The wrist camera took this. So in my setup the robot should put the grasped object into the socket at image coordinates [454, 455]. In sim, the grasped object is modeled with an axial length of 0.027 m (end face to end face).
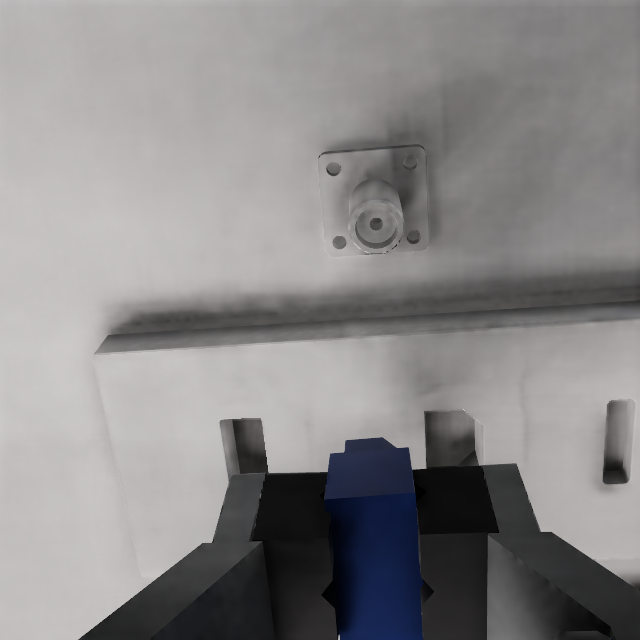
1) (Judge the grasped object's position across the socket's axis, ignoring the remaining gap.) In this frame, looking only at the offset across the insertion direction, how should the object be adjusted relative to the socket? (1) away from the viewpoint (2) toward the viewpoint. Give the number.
1

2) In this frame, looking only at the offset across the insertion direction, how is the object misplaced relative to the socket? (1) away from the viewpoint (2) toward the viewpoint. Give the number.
2

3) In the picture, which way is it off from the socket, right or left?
left

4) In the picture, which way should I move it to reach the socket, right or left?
right

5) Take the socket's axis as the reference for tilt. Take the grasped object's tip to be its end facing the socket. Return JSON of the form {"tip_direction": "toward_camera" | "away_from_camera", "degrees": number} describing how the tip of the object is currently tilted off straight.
{"tip_direction": "away_from_camera", "degrees": 10.9}

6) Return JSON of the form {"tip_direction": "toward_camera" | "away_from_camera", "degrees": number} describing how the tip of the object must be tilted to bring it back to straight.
{"tip_direction": "toward_camera", "degrees": 10.9}

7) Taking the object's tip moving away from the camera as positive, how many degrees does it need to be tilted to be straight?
-10.9°
